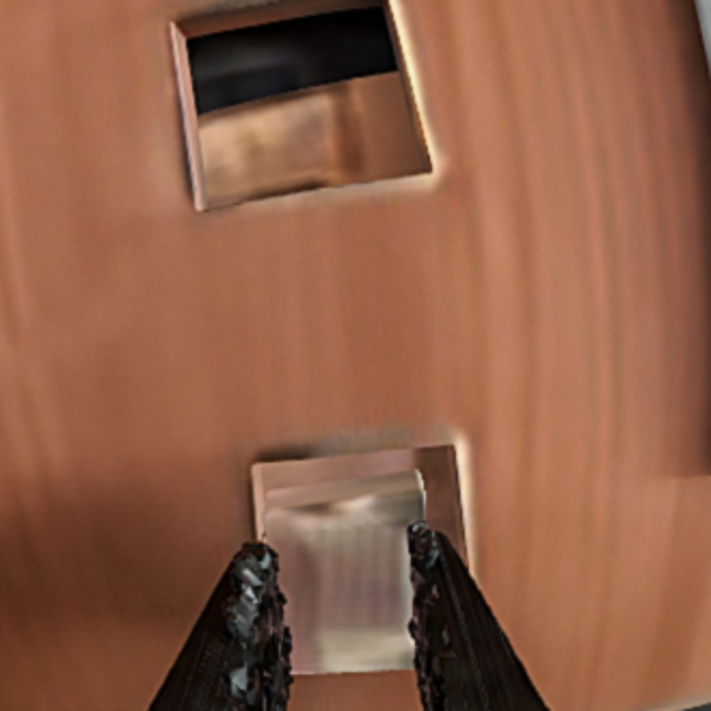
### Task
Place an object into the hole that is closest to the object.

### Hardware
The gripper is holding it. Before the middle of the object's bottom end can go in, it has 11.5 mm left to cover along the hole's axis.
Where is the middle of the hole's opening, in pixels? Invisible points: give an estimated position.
(358, 538)

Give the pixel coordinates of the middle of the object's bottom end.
(346, 569)

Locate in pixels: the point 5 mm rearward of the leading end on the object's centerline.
(346, 591)

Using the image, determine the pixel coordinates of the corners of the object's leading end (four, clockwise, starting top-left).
(255, 480), (419, 466), (421, 640), (287, 649)

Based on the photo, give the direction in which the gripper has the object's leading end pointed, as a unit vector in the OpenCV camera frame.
[0.09, -0.42, 0.90]

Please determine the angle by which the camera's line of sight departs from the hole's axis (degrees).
28.2

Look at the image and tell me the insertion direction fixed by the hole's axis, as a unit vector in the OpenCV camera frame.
[0.10, -0.29, 0.95]

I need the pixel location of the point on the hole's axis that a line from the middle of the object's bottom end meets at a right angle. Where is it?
(361, 574)

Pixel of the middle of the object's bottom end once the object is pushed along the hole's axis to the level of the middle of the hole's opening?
(346, 534)

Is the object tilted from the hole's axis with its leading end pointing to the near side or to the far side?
near side

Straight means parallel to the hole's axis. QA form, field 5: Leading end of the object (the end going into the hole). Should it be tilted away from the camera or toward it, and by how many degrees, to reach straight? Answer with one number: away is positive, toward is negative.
8.4°

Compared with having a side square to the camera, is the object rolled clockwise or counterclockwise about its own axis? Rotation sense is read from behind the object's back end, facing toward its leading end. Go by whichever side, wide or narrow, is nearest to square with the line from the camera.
counterclockwise

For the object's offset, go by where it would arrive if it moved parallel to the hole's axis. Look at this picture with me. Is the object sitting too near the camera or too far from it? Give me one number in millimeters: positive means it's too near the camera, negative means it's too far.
+1.0 mm

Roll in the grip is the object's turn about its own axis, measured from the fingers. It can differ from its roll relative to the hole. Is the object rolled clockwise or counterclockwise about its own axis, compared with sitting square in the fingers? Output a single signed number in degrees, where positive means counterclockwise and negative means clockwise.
-0.8

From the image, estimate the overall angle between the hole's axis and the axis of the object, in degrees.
8.4
